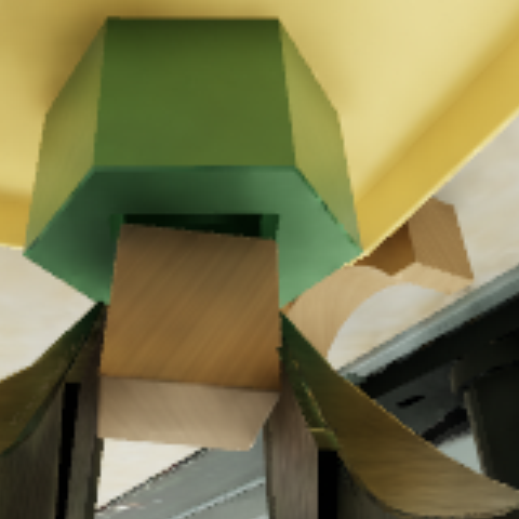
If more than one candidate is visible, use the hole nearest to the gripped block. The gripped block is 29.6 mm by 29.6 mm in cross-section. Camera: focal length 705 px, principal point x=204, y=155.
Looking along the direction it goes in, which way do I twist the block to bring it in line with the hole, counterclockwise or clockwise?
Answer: Twist it 7° counterclockwise.

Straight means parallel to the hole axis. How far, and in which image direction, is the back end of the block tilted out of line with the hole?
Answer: 3° to the left

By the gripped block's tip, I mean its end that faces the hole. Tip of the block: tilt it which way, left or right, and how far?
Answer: 3° to the left

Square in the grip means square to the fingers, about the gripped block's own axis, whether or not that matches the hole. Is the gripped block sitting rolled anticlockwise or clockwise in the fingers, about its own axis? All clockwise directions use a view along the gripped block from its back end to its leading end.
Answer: Clockwise
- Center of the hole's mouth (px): x=193, y=256
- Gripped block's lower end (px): x=190, y=271
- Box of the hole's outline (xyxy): [107, 213, 280, 293]
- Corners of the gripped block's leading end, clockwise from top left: x=120, y=220, x=278, y=238, x=249, y=313, x=114, y=299
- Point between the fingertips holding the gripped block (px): x=187, y=298
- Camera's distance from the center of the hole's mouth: 14.5 cm
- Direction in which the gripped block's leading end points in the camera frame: [0.04, -0.75, 0.65]
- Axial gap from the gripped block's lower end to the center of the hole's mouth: 3 mm
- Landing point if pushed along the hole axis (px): x=190, y=257
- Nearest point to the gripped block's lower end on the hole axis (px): x=193, y=270
